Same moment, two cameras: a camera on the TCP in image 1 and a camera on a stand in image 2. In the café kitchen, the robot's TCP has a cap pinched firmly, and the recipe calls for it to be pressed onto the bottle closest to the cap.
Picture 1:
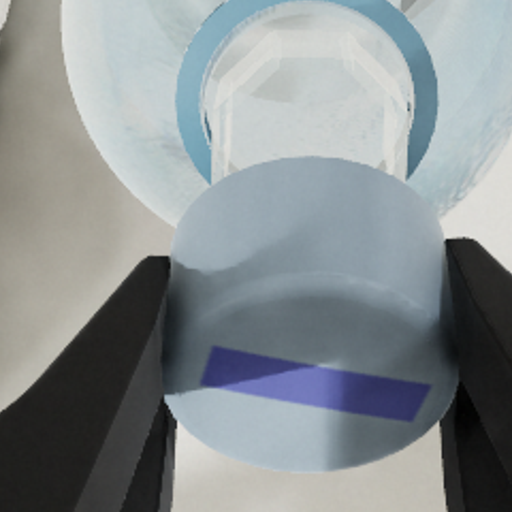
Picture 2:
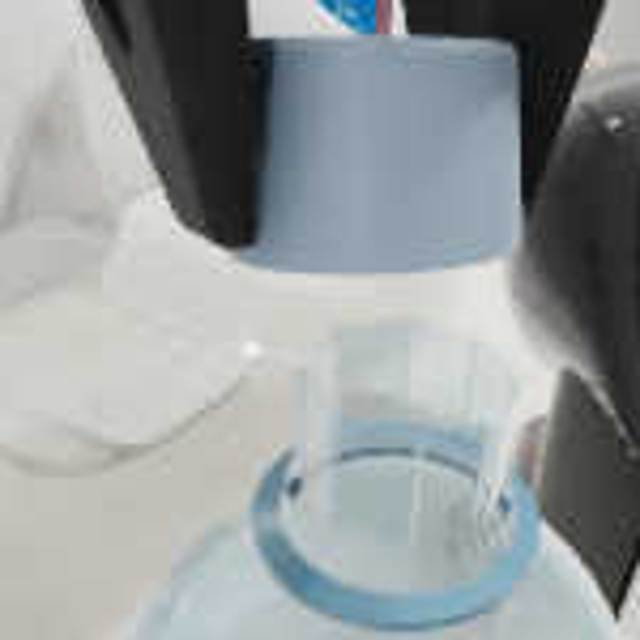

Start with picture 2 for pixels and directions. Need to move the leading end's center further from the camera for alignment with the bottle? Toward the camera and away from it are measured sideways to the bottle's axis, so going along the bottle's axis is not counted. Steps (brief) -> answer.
Picture 2: leading end at [377, 245], bottle at [412, 373]
Picture 1: leading end at [308, 266], bottle at [309, 152]
Let g be the gap along the axis, d the offset away from picture 2's camera, and s the offset to the right in picture 2
s ≈ -4.3 mm
In picture 2 it looks 12.1 mm out along the axis: 0.83 g + 0.55 d + 0.02 s = 12.1
In picture 1 it looks 11.9 mm out along the axis: 0.32 g + 0.81 d - 0.49 s = 11.9
Solving: g = 9.0 mm, d = 8.5 mm
Answer: no
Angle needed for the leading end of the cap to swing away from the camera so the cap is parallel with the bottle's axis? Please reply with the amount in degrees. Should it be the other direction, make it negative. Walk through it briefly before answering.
If it were straight, the cap would be seen about 65° from end-on
It's seen about 80° from end-on
Its rear end leans 80 - 65 = 15° further from the camera, so its leading end points nearer to the camera
Answer: 15
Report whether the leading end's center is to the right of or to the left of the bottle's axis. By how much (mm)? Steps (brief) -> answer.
Leading end at [377, 245], bottle at [412, 373]
Gap along the axis ≈ 9.0 mm
Pushed straight on, it lands at [373, 324]
Its miss has a component of 42.2 px to the left
Scale that way ≈ 9.83 px/mm
Offset = 42.2 / 9.83 = 4.3 mm
Answer: left, 4.3 mm
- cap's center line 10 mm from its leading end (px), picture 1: [309, 334]
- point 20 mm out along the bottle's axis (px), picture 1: [313, 221]
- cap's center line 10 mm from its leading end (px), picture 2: [369, 133]
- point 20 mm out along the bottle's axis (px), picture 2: [431, 171]
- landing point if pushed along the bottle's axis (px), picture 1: [307, 233]
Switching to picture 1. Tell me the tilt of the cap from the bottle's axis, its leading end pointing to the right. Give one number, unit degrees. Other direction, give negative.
1
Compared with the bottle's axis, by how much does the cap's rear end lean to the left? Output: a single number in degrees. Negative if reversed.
1
